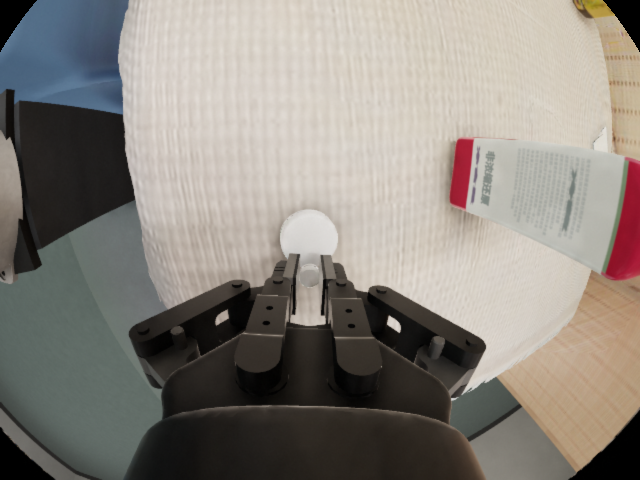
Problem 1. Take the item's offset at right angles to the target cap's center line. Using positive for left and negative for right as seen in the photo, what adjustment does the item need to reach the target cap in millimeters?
-7.9 mm

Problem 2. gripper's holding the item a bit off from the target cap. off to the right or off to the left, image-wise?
to the left

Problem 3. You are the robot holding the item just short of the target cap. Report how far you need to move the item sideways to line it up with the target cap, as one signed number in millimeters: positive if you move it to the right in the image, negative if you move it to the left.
+7.9 mm

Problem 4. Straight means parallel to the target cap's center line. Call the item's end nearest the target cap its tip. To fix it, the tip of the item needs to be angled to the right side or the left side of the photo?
It needs to be angled to the left side.

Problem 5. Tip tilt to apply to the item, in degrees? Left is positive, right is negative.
+6.0°

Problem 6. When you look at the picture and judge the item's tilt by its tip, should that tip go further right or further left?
The tip should go further left.

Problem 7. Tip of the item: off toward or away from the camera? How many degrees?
Away, 12.9°

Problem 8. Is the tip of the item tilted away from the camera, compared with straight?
Yes

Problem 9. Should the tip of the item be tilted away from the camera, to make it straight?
No

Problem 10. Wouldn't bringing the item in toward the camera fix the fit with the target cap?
Yes

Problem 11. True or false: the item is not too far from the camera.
False

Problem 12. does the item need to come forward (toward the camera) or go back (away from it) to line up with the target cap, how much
forward, 18.8 mm
